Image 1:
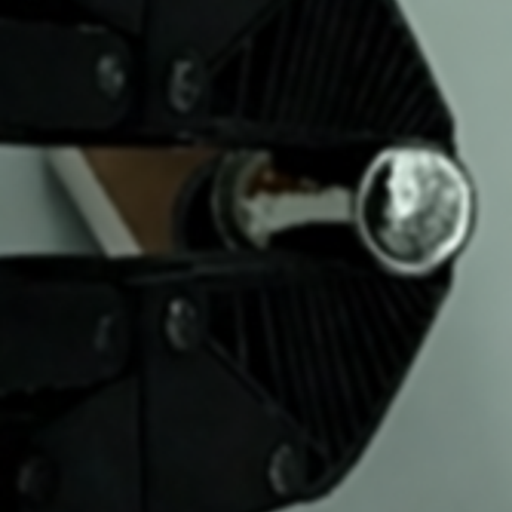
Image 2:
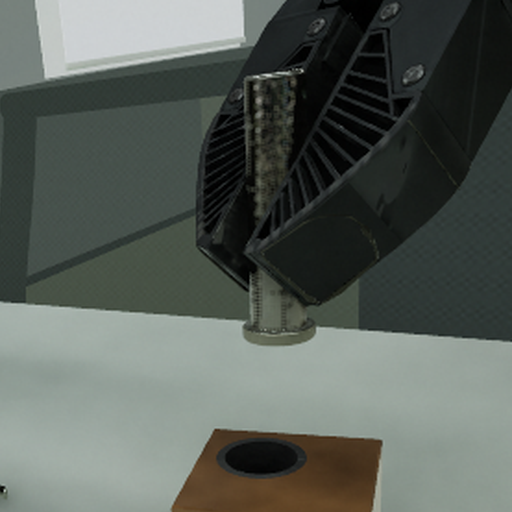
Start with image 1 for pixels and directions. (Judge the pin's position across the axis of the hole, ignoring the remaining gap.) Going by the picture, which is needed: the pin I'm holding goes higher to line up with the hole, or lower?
lower
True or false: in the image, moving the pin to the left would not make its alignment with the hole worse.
False
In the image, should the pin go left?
No
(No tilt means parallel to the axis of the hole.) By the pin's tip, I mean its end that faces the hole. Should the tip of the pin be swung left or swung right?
It should be swung left.
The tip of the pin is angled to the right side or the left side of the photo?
It is angled to the right side.
